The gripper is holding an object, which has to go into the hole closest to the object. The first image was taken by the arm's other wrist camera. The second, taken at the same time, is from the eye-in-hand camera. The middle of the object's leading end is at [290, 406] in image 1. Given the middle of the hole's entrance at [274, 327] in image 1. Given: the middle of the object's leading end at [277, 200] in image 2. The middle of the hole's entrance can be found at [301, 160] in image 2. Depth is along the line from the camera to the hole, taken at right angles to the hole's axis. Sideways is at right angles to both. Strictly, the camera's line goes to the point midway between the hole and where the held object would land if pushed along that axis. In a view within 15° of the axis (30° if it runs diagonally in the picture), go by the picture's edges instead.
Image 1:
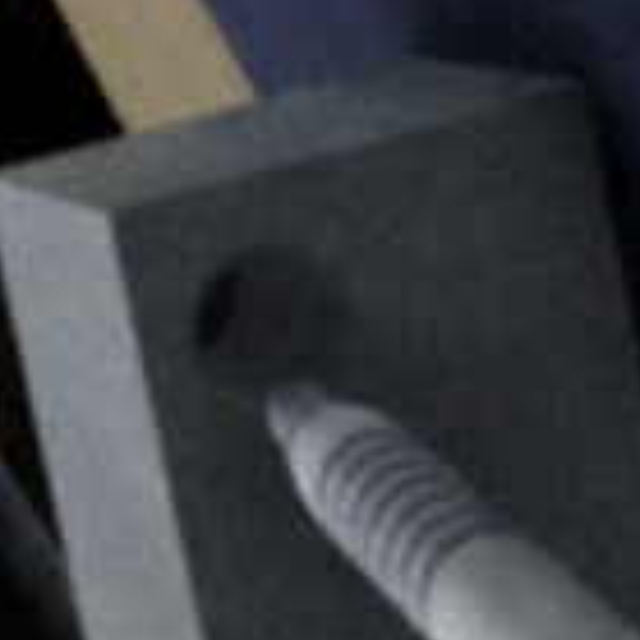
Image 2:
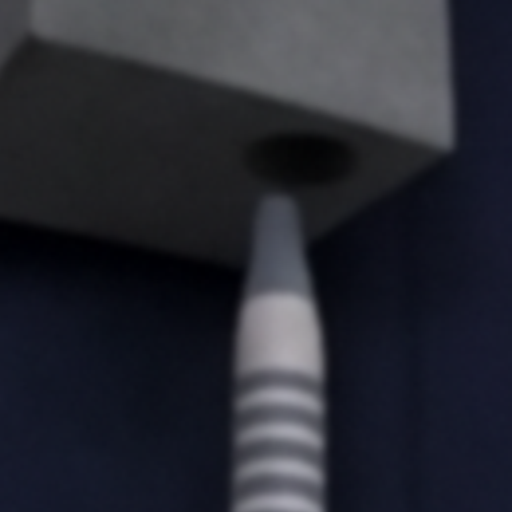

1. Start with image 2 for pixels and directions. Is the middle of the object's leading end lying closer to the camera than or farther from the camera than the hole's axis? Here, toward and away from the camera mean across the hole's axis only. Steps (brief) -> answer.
Image 2: leading end at [277, 200], hole at [301, 160]
Image 1: leading end at [290, 406], hole at [274, 327]
Let g be the gap along the axis, d the offset away from image 2's camera, and s the offset to the right in image 2
s ≈ -2.6 mm
In image 2 it looks 4.6 mm out along the axis: 0.89 g + 0.47 d = 4.6
In image 1 it looks 5.3 mm across the axis (down is positive): -0.9 d - 0.44 s = 5.3
Solving: g = 7.6 mm, d = -4.6 mm
Final answer: closer
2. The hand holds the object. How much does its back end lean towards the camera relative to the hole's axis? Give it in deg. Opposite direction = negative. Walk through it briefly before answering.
If it were straight, the object would be seen about 64° from end-on
It's seen about 55° from end-on
Its back end leans 64 - 55 = 9° closer to the camera, so its leading end points farther from the camera
Final answer: 9
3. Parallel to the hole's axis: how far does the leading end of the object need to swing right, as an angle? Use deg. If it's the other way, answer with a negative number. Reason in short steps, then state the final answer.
Leading end at [277, 200]
30 mm back along its center line: [279, 438]
If it were straight, that would be at [277, 454]
The difference has a component of 2.2 px right
At about 9.79 px/mm, that's 2.2 / 9.79 = 0.2 mm
Its back end leans asin(0.2 / 30) = 0° that way
Final answer: 0
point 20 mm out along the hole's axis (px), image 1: [370, 361]
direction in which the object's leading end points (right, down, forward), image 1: [-0.27, -0.12, 0.95]
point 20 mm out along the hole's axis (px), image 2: [302, 318]
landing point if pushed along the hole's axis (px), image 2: [277, 141]
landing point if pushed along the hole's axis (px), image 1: [255, 391]
